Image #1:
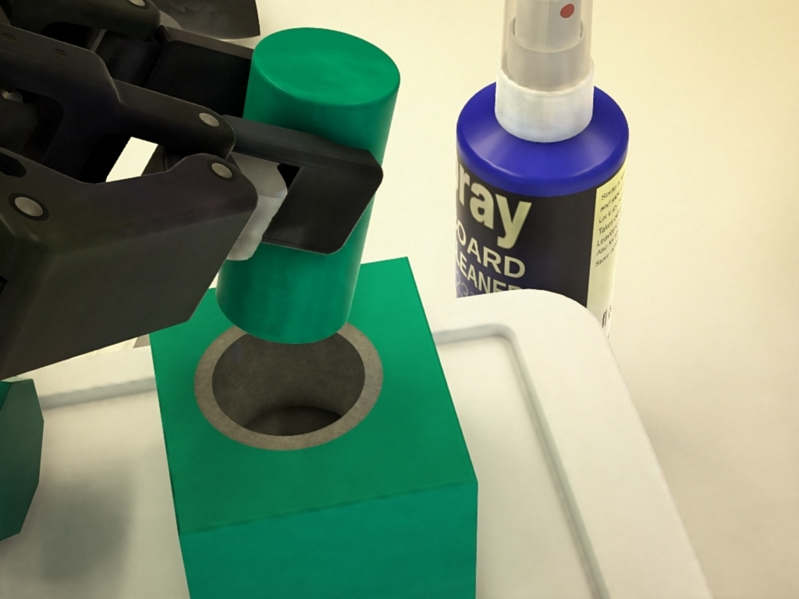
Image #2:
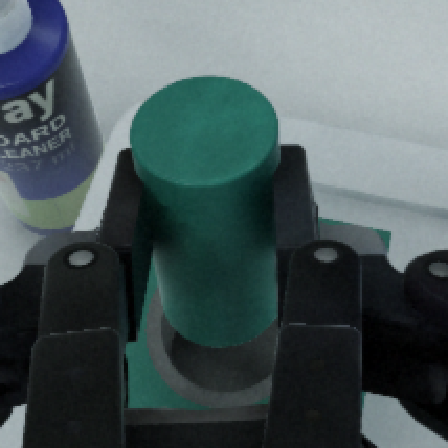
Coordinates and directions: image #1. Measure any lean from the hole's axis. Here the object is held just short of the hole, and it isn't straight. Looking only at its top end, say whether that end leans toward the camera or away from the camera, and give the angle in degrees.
Away from the camera, 6°
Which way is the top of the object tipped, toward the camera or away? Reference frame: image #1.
away
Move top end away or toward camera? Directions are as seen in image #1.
toward
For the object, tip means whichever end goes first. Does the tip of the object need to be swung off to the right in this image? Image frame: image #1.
Yes.
